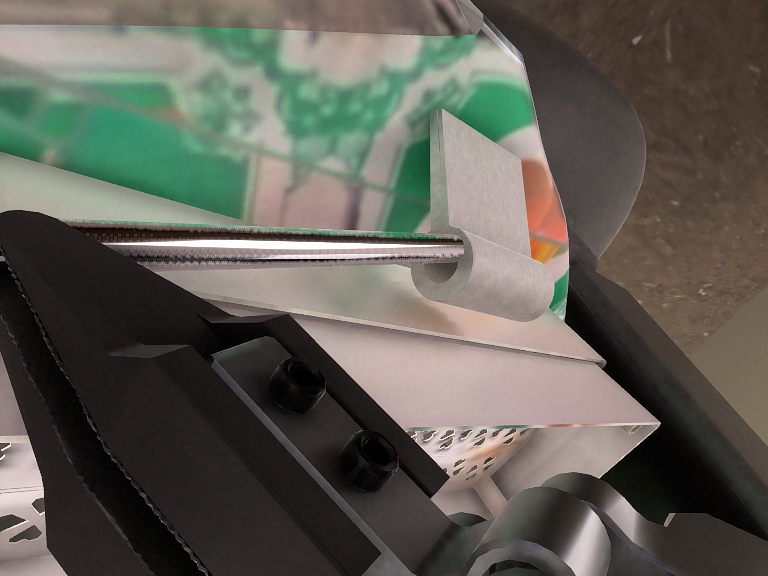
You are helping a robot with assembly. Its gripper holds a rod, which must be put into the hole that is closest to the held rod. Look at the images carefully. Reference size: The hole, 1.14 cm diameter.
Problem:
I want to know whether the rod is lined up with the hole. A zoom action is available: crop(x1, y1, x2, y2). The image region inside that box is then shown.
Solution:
crop(380, 190, 520, 330)
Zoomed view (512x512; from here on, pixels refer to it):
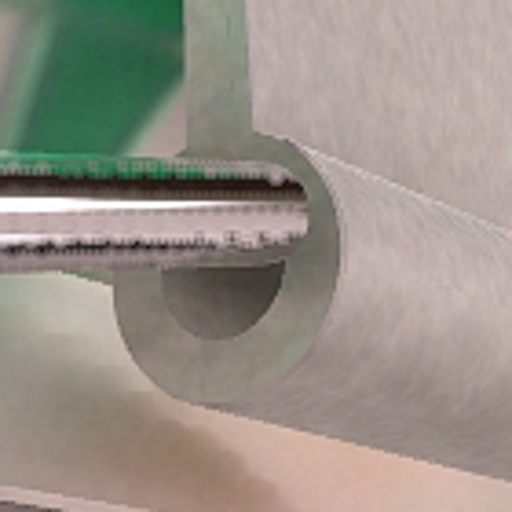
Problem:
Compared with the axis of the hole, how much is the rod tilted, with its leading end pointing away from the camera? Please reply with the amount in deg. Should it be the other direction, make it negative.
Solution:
9
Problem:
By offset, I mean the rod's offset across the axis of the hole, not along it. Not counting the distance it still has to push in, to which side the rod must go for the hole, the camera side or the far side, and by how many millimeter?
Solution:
To the far side, 4.7 mm.
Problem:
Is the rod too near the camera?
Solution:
Yes
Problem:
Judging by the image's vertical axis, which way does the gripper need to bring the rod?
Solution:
Down
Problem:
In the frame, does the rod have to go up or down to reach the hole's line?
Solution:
It has to go down in the frame.
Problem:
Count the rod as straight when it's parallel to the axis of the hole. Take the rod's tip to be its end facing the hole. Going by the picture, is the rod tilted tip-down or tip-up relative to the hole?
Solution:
tip-up
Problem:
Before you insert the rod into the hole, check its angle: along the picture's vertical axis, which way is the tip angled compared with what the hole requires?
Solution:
Up
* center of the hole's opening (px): (222, 266)
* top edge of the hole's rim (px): (247, 194)
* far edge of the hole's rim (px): (166, 246)
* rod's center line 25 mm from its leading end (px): (73, 212)
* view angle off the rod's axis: 29°
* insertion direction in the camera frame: [0.64, 0.16, 0.75]
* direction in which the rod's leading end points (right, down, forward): [0.58, -0.05, 0.81]
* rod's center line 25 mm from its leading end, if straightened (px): (48, 135)
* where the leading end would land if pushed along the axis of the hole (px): (290, 223)
